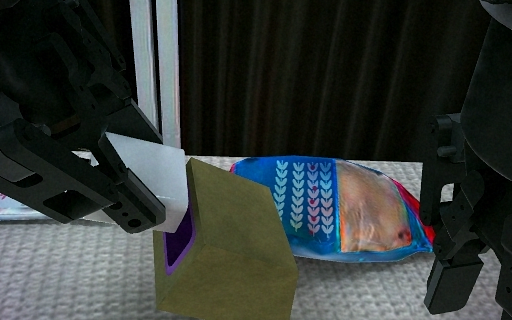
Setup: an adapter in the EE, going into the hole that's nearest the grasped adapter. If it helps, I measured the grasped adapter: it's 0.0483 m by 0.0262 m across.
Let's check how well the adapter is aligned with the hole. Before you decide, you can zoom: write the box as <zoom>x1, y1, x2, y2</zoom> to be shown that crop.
<zoom>40, 50, 270, 280</zoom>
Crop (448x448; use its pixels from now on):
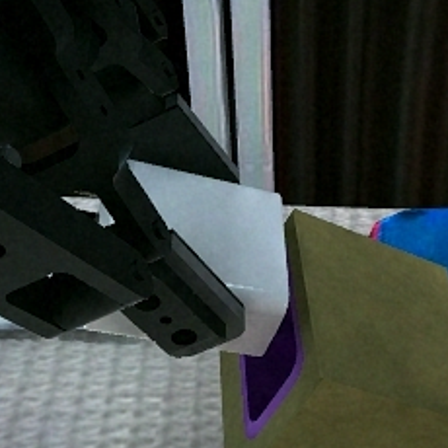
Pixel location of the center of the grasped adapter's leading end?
[270, 272]
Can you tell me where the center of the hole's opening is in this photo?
[267, 334]
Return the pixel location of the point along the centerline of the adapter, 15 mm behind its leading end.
[221, 263]
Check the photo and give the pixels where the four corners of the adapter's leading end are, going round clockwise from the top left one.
[281, 186], [291, 305], [259, 364], [253, 244]
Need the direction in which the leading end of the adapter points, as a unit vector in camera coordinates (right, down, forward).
[0.89, 0.21, 0.40]
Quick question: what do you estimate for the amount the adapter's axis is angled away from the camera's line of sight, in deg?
74.3°
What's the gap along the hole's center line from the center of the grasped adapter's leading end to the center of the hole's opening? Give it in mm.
5.5 mm
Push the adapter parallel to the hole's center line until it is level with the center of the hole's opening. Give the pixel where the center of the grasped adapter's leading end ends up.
[287, 278]
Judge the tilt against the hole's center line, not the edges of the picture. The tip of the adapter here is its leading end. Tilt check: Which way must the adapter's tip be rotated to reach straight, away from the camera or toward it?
The tip must be rotated 5.1° away from the camera.
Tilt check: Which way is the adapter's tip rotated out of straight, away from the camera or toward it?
The tip is rotated 5.1° toward the camera.
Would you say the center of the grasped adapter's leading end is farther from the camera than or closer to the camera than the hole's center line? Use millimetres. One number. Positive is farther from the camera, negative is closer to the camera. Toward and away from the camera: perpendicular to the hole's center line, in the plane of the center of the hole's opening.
-0.4
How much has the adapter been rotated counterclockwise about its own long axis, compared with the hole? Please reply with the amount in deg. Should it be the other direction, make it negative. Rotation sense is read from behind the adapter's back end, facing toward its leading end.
-7.3
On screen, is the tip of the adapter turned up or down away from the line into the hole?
up
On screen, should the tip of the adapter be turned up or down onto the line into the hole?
down
